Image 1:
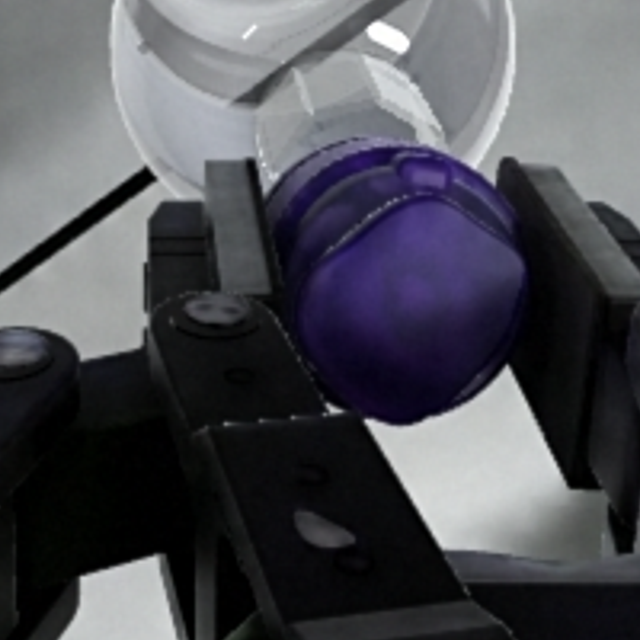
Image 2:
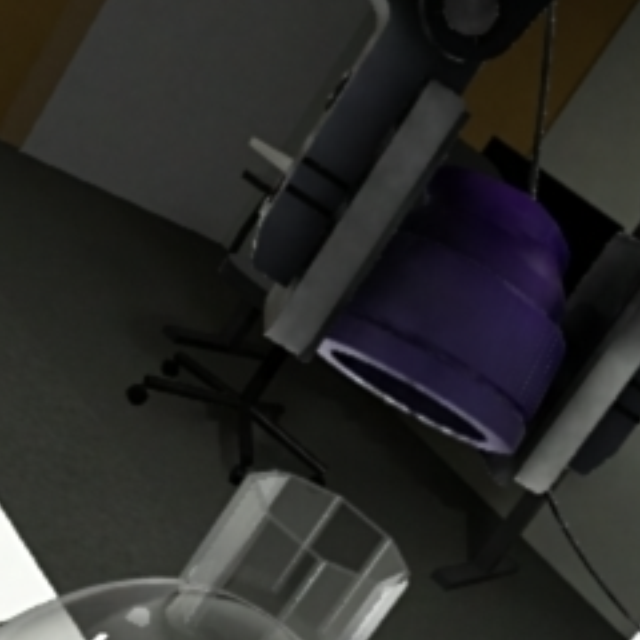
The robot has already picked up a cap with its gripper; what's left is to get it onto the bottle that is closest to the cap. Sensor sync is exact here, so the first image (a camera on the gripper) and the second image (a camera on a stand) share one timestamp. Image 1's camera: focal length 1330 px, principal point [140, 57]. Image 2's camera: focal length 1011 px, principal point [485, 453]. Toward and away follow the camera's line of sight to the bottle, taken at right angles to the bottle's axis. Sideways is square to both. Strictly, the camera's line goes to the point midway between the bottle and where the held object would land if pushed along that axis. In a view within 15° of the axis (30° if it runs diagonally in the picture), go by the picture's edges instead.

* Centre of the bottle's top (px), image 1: [360, 185]
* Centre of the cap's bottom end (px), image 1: [372, 264]
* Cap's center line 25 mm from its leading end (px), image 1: [412, 301]
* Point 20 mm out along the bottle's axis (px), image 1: [385, 252]
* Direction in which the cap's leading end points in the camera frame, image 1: [0.01, 0.00, 1.00]
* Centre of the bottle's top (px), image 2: [331, 525]
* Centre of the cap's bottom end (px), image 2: [408, 398]
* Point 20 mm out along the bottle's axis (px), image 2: [412, 411]
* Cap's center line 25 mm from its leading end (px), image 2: [497, 240]
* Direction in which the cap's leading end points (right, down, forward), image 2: [-0.48, 0.87, -0.11]
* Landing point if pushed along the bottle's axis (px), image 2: [320, 521]
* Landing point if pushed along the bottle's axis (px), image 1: [346, 191]

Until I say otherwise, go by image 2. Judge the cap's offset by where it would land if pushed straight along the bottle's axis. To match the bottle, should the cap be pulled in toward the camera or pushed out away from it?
Pushed out

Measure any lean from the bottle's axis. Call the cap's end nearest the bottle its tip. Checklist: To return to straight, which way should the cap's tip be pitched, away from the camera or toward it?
The tip should be pitched 18° away from the camera.

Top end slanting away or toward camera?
away

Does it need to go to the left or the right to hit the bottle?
right

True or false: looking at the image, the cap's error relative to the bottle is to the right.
False

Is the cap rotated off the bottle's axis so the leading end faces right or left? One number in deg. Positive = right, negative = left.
6
